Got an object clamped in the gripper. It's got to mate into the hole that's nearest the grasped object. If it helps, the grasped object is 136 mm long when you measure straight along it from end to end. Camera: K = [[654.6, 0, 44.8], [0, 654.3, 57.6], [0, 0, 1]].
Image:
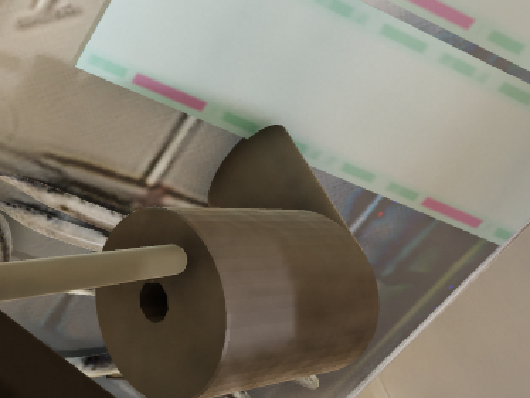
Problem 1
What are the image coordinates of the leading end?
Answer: (177, 258)

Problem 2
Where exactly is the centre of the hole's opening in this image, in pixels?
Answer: (153, 301)

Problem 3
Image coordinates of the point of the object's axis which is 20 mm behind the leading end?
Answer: (99, 269)

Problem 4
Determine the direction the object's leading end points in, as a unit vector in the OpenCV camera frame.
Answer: [0.79, 0.10, 0.61]

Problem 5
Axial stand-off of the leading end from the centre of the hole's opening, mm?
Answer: 1.9 mm

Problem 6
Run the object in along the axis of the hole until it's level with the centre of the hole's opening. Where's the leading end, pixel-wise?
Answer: (184, 258)

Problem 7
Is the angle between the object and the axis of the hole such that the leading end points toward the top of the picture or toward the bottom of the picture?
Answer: up

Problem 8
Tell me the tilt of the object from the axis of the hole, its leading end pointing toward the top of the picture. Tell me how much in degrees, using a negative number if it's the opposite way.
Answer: 3

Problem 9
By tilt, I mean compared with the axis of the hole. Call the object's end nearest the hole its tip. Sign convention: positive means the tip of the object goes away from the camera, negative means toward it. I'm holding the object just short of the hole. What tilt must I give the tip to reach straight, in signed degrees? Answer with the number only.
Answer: -2

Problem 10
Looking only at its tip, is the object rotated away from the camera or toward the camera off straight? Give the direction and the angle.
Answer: Away from the camera, 2°

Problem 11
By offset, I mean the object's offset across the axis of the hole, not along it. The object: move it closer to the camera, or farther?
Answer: Farther

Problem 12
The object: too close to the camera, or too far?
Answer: Too close

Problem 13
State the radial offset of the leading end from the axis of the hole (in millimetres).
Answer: 12.1 mm

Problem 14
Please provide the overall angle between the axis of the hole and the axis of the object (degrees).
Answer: 4 degrees
